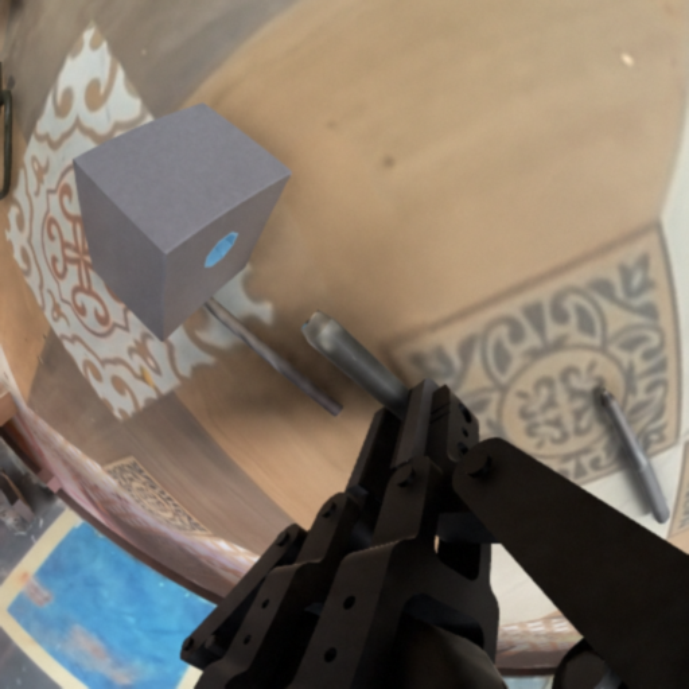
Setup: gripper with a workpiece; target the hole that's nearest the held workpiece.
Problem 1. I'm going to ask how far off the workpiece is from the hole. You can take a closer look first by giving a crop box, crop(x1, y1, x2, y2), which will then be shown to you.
crop(140, 150, 420, 430)
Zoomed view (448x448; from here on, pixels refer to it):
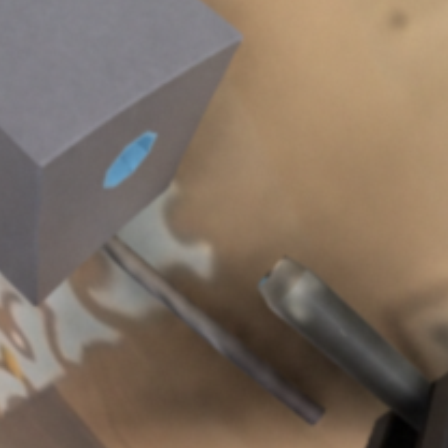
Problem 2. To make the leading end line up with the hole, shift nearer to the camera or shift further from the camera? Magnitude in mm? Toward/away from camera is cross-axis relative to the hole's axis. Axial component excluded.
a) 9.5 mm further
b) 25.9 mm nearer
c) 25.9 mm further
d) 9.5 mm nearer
d
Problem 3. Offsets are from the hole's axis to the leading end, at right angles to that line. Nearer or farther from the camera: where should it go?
nearer
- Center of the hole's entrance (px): (130, 160)
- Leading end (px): (271, 271)
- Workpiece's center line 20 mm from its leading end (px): (350, 341)
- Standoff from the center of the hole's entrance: 30.9 mm
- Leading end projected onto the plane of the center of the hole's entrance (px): (149, 161)
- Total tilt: 3°
